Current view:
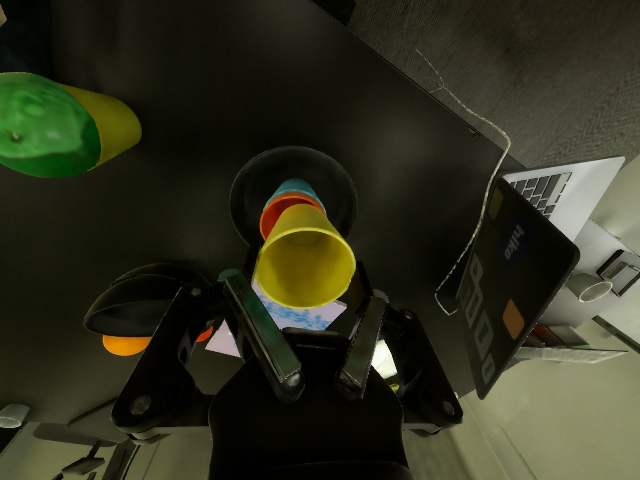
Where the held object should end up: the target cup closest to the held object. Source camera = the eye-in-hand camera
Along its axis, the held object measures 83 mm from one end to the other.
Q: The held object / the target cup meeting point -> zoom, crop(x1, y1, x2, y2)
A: crop(240, 150, 390, 300)
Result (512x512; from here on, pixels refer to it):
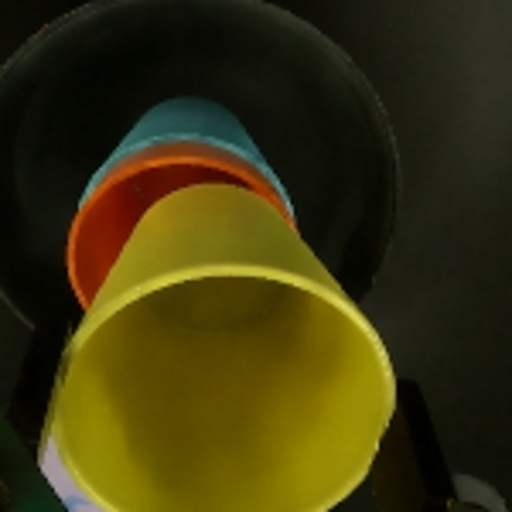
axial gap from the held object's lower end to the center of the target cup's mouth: 5.2 mm
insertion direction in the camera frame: [-0.08, -0.54, 0.84]

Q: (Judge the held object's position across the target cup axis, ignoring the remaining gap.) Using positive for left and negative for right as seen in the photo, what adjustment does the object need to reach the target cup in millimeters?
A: +8.8 mm

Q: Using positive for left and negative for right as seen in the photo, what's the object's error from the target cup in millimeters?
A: -8.8 mm

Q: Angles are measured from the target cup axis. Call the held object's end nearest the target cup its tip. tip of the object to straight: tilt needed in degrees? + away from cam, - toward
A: -3°

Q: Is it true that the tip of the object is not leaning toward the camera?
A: Yes

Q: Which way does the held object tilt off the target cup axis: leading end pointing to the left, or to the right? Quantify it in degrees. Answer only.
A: left, 1 deg
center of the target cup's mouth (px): [186, 267]
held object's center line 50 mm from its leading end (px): [220, 342]
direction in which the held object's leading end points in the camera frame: [-0.11, -0.48, 0.87]
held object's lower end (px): [213, 262]
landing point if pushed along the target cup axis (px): [213, 254]

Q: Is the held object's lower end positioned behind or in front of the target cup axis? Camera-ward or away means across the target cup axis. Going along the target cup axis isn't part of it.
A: in front

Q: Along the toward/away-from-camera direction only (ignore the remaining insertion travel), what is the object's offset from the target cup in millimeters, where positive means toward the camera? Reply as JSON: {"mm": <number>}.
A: {"mm": 5.2}
